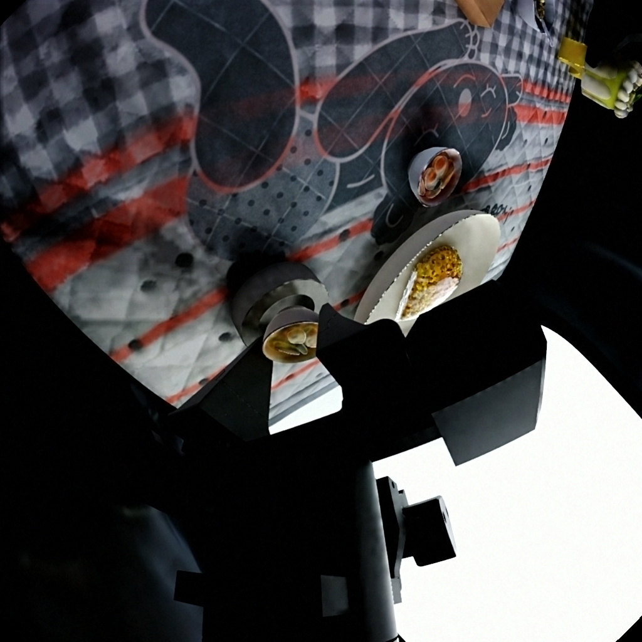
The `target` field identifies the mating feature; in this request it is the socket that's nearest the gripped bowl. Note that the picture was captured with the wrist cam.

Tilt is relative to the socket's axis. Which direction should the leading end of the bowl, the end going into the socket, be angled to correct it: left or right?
left
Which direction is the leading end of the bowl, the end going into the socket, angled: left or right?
right
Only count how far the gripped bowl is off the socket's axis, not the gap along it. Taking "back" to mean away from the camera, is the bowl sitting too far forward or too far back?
too far forward
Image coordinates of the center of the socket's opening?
[287, 319]
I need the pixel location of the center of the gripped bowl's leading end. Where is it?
[292, 316]
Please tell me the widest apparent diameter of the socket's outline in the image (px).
64 px
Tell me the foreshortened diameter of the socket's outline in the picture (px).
37 px
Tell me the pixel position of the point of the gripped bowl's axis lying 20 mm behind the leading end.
[298, 344]
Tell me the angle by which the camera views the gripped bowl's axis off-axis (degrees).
53°
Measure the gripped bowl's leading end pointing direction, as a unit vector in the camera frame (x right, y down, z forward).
[-0.22, -0.79, 0.58]
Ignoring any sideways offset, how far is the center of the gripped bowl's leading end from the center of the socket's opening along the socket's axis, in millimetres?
4.6 mm
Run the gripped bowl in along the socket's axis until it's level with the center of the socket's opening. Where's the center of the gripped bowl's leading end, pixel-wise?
[289, 311]
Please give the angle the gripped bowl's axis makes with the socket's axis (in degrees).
18°
